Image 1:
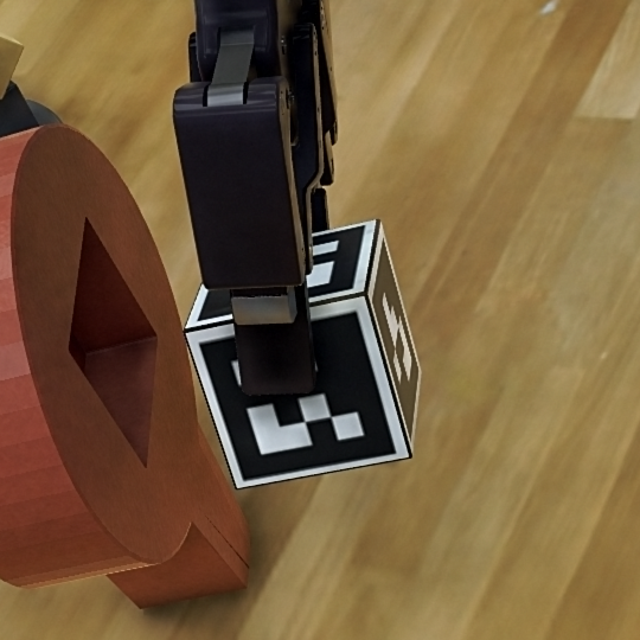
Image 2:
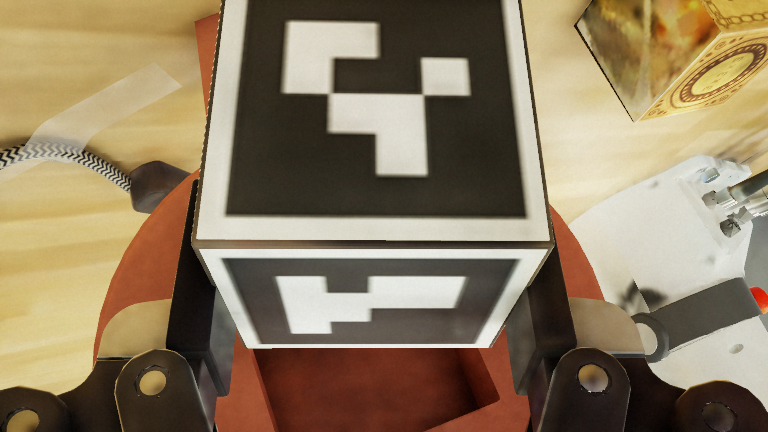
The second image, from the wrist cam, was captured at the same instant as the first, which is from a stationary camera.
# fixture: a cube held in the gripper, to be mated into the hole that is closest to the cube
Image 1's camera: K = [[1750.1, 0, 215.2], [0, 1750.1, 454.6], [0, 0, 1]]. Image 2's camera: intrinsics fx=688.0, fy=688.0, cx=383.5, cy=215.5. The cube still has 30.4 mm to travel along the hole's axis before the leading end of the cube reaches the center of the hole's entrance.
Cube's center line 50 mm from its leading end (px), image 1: (376, 339)
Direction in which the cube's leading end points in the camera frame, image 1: [-0.95, 0.18, 0.27]
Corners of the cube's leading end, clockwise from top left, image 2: (260, 138), (474, 140), (492, 349), (243, 349)
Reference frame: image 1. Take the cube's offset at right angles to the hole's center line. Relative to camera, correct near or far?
Near
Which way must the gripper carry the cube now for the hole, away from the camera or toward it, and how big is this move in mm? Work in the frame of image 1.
Toward the camera, 5.8 mm.
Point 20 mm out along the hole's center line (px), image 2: (362, 316)
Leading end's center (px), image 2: (368, 236)
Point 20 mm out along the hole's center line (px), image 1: (174, 328)
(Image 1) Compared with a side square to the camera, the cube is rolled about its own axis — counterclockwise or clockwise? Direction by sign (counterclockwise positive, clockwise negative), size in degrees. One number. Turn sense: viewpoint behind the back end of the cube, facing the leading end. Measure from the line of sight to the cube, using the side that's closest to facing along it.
25
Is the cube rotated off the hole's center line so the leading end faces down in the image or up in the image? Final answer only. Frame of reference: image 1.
Up
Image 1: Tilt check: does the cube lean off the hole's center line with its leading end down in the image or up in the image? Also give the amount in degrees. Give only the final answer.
Up, 2 degrees
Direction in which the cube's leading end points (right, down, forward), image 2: [-0.04, 0.45, 0.89]
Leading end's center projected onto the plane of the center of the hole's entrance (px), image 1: (134, 391)
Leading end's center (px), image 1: (222, 370)
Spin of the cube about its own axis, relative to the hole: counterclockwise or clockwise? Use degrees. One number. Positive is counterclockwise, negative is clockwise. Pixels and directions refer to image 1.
-21
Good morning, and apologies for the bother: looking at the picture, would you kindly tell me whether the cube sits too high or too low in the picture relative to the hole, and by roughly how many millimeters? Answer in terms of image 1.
Too low, by 16.4 mm
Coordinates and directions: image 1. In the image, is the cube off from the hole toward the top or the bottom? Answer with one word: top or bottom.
bottom
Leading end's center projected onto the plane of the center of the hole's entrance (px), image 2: (364, 277)
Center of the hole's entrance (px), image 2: (360, 337)
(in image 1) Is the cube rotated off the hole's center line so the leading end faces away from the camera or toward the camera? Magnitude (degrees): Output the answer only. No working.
Toward, 2 degrees
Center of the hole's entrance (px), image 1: (116, 343)
